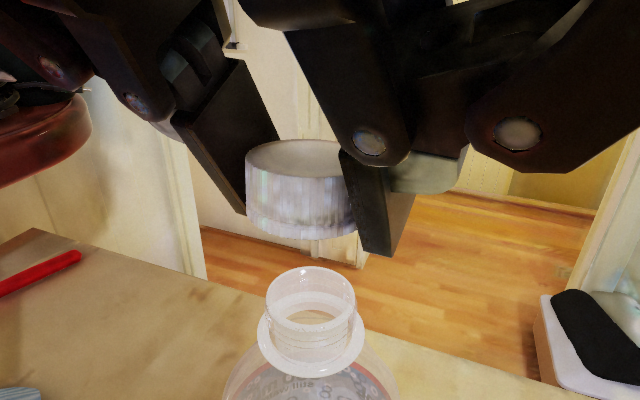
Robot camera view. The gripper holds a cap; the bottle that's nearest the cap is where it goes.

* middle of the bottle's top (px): [310, 294]
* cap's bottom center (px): [308, 210]
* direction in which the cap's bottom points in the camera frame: [-0.03, 0.91, 0.41]
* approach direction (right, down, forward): [-0.01, 0.87, 0.49]
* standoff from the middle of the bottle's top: 0.0269 m
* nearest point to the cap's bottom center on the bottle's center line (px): [310, 212]
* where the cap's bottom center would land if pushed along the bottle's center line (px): [308, 292]
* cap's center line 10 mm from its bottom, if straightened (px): [308, 174]
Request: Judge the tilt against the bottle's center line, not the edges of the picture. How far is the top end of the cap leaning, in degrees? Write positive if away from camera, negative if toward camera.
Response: +5°
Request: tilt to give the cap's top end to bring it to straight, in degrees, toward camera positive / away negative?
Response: +5°
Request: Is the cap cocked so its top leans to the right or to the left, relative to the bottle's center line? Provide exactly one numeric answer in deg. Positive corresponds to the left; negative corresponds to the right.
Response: -1
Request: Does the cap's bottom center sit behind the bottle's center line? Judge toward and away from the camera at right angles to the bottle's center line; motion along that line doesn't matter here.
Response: yes
